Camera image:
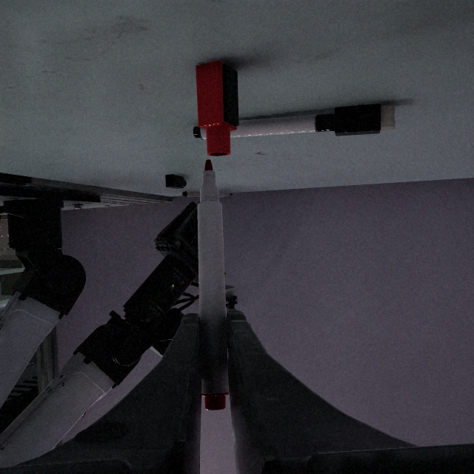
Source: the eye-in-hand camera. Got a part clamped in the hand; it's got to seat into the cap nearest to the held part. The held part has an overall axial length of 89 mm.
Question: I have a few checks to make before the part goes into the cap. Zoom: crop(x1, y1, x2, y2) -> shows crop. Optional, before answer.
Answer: crop(170, 140, 270, 240)
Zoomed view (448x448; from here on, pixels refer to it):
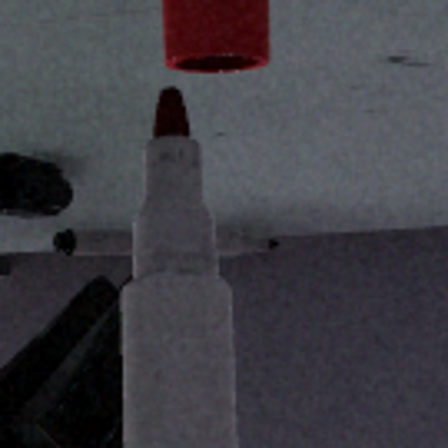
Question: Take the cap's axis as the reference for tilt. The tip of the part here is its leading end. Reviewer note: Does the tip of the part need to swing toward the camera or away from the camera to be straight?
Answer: The tip needs to swing 17° toward the camera.
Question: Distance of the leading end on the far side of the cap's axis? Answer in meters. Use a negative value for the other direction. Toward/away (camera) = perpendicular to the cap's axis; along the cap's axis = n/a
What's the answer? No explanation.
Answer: -0.002
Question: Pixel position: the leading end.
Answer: [170, 90]
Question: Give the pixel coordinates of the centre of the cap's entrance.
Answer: [217, 63]
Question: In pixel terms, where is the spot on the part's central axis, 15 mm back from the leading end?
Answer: [175, 254]
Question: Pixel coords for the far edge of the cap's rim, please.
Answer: [217, 71]
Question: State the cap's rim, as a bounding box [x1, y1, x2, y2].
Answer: [175, 56, 260, 71]
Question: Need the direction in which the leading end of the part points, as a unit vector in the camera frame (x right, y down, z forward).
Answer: [-0.05, -0.96, 0.27]
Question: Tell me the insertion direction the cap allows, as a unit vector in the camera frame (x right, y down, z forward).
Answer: [-0.04, -1.00, -0.02]
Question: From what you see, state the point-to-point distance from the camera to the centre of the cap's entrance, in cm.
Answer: 17.1 cm
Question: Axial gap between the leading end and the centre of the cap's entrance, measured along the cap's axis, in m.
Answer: 0.002 m
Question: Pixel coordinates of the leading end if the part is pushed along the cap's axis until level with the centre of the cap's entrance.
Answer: [169, 61]
